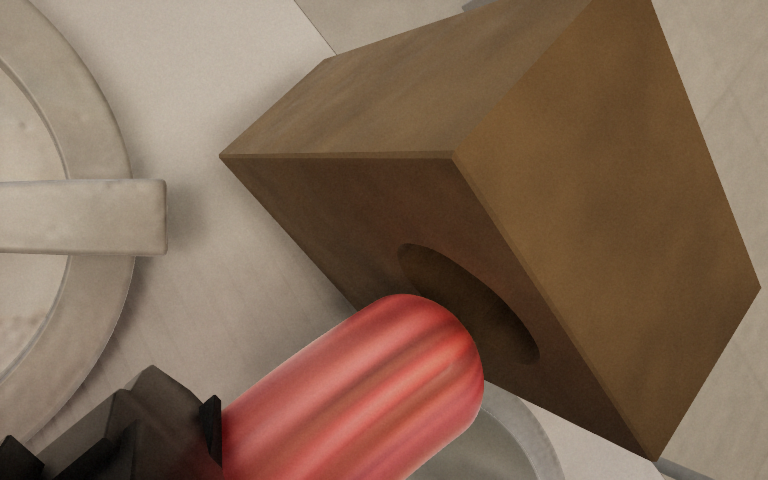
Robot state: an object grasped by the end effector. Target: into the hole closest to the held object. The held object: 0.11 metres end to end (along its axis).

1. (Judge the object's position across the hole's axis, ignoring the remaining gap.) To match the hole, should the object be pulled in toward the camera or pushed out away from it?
Pulled in

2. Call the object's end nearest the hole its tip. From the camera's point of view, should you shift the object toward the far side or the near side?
The near side

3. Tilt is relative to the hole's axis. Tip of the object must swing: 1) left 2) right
1

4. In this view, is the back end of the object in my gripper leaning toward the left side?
Yes

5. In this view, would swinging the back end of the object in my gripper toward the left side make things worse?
Yes

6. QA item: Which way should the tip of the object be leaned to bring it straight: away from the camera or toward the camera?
The tip should be leaned 3° toward the camera.

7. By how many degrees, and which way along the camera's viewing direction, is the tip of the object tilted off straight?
3° away from the camera

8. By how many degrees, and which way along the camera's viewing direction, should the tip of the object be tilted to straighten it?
3° toward the camera
